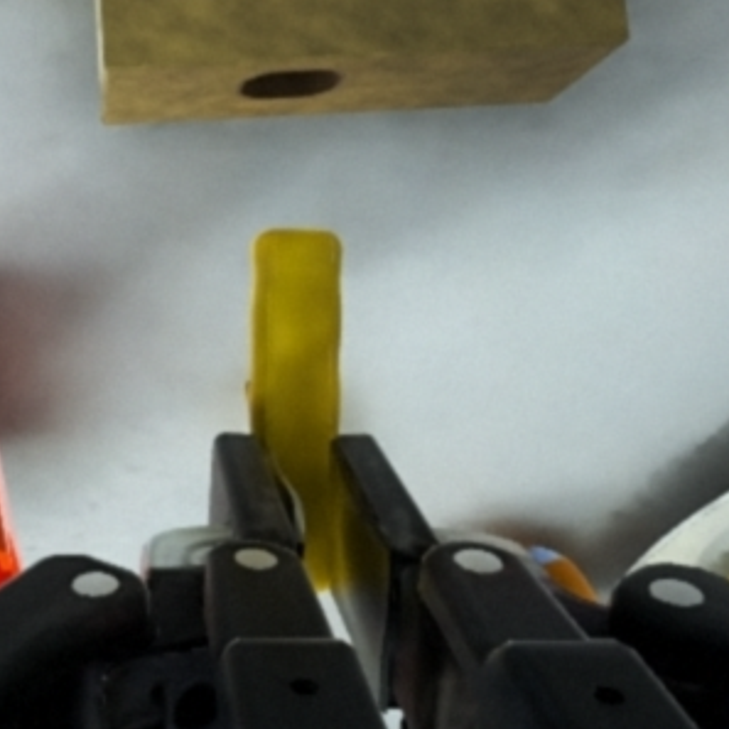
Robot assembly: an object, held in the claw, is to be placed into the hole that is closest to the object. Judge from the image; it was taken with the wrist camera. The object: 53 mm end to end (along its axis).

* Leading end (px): [296, 229]
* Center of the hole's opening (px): [289, 84]
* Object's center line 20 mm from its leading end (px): [294, 364]
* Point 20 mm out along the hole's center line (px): [300, 220]
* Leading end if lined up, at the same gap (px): [299, 218]
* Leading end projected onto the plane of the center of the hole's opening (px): [286, 102]
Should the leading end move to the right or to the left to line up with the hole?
Right
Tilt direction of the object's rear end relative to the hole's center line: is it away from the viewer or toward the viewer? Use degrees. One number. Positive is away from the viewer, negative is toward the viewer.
6
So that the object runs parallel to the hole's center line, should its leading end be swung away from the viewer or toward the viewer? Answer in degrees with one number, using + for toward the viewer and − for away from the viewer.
-6
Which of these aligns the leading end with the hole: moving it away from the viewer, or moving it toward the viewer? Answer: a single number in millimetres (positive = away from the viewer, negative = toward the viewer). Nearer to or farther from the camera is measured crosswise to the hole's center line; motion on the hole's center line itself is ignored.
-8.4
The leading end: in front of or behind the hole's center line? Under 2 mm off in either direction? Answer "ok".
Behind
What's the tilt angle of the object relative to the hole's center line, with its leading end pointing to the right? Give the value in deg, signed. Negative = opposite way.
5
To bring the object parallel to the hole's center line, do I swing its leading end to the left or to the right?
Left
